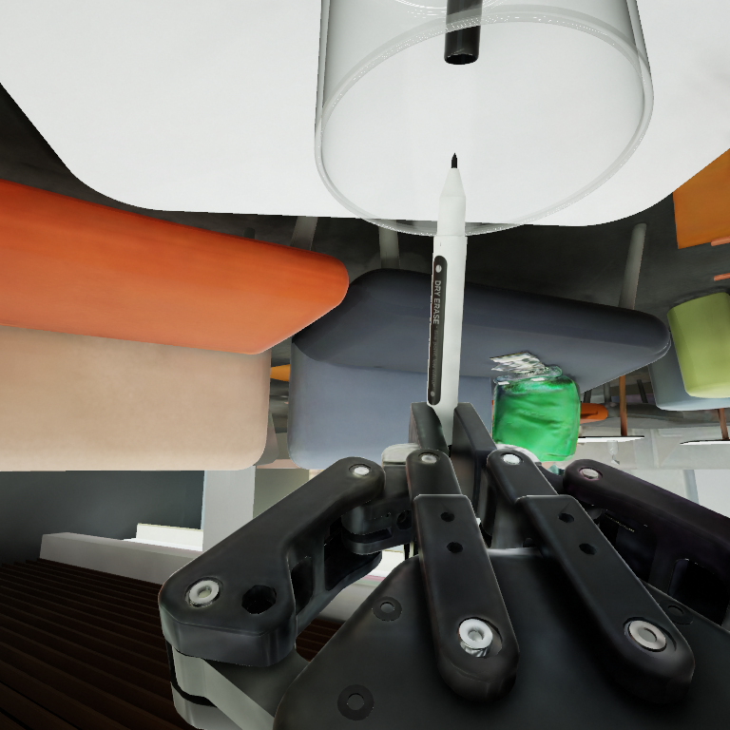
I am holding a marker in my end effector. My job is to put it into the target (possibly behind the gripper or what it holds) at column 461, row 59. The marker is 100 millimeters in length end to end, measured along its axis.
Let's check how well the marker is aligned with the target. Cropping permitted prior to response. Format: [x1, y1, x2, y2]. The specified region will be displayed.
[260, 0, 560, 300]
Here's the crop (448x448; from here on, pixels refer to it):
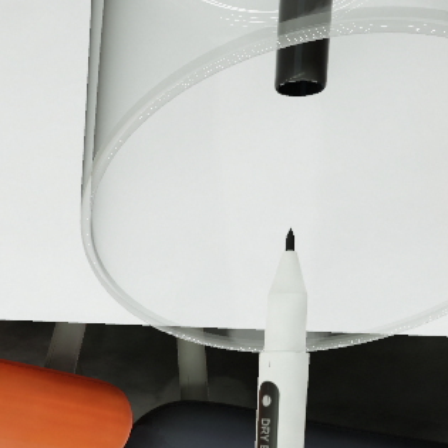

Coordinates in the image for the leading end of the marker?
[290, 226]

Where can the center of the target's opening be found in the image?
[300, 88]

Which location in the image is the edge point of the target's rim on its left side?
[277, 89]

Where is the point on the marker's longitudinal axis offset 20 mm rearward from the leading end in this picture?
[285, 325]

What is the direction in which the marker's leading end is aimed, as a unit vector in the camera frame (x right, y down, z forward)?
[0.02, -0.98, -0.20]

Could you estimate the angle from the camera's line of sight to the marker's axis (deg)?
77 degrees

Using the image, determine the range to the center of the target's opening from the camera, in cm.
17.1 cm

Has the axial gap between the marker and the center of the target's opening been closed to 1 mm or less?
no

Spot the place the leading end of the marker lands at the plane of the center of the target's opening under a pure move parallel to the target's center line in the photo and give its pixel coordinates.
[298, 89]

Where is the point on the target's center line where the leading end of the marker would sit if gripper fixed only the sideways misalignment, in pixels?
[292, 226]

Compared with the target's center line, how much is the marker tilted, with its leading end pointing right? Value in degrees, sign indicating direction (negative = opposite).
0

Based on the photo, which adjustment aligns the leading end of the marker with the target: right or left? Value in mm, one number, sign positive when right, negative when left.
+0.3

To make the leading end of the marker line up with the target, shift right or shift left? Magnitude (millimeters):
right, 0.3 mm

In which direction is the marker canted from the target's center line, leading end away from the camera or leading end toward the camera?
away

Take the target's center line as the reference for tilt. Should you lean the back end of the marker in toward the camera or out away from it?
away
